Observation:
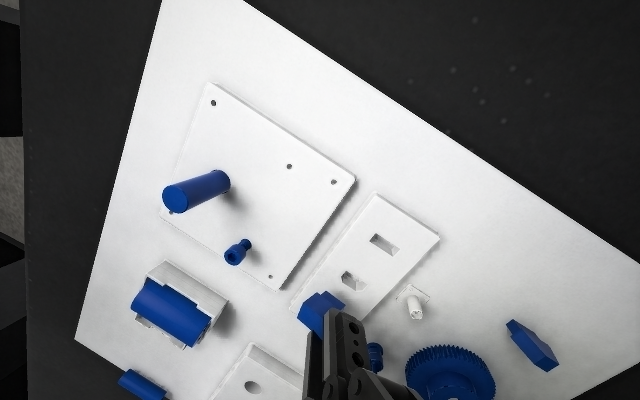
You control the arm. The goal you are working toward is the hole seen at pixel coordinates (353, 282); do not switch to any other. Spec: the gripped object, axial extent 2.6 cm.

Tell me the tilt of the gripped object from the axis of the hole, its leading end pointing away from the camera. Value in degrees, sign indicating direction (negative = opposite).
11
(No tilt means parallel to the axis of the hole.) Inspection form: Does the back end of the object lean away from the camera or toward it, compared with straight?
The back end leans 11° toward the camera.
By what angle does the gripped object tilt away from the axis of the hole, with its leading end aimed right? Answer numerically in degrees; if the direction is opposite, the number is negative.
21
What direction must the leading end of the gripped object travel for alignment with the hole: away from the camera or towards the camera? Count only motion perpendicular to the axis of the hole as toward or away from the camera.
towards
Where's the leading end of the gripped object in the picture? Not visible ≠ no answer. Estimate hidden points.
(333,302)
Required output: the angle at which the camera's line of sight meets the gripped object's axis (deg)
38
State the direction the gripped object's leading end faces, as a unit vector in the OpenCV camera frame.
[0.51, -0.06, 0.86]
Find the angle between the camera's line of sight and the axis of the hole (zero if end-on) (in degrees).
37
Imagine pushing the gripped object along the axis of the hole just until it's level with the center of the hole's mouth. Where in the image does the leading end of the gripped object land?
(335,289)
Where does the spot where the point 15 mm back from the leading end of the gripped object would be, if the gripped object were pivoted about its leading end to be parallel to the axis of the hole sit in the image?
(330,319)
